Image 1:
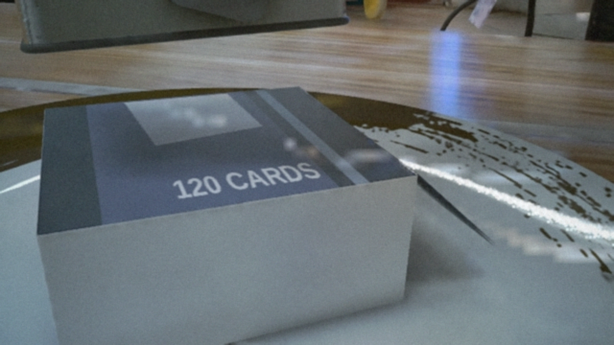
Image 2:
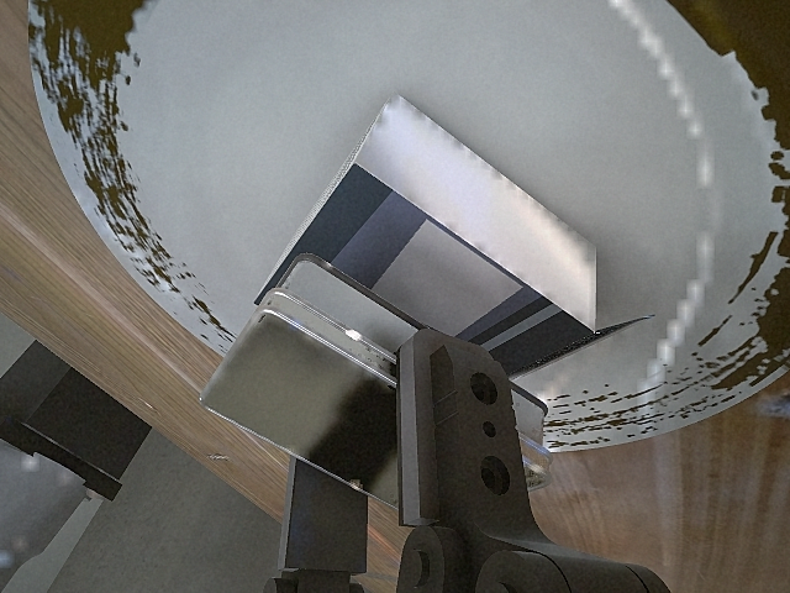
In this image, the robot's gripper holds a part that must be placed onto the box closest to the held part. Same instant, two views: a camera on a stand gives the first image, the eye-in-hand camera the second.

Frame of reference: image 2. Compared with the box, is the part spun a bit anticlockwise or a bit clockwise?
anticlockwise
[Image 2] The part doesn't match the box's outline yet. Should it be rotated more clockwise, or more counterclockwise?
It should be rotated more clockwise.
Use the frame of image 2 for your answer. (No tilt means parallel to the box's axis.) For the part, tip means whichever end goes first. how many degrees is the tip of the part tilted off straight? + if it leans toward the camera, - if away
-5°
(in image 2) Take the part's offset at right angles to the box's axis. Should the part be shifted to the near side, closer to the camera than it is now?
No
